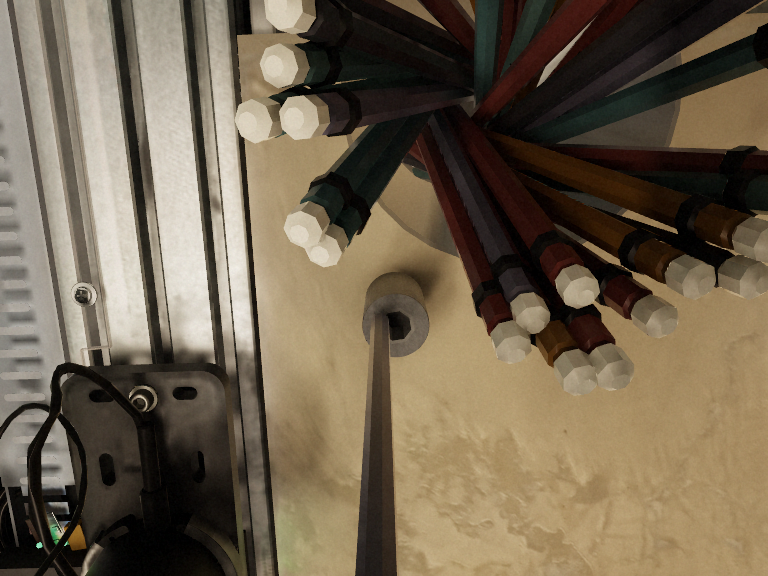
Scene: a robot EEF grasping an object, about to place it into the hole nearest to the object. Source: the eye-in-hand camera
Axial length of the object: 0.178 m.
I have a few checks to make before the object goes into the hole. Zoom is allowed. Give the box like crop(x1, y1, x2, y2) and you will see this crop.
crop(320, 260, 430, 370)
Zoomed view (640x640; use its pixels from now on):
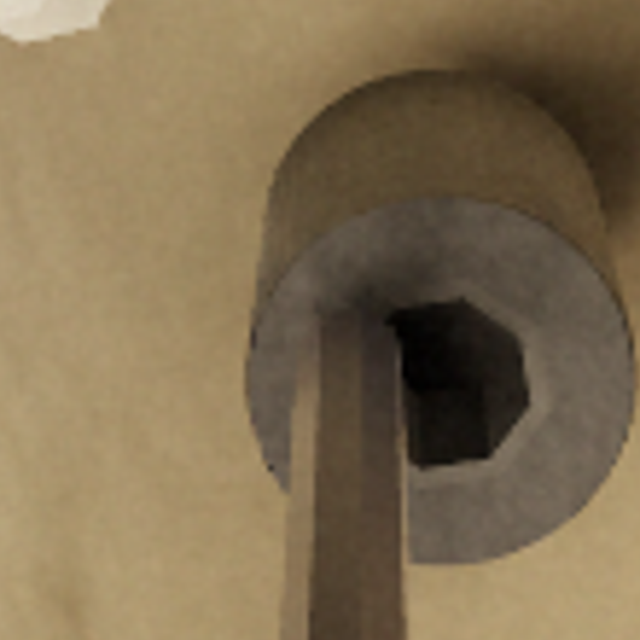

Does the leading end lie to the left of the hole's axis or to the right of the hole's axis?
left

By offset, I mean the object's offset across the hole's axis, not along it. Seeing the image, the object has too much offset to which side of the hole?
The left

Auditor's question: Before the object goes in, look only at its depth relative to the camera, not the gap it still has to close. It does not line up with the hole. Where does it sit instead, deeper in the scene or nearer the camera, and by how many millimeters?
Nearer the camera, 3.0 mm

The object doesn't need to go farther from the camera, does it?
Yes, it does.
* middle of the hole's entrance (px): (441, 384)
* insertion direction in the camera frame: [0.00, -0.24, 0.97]
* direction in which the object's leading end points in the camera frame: [0.00, -0.23, 0.97]
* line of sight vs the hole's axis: 17°
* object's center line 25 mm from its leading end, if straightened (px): (346, 472)
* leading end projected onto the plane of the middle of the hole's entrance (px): (350, 343)
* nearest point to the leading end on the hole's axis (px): (442, 395)
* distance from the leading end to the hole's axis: 6.9 mm
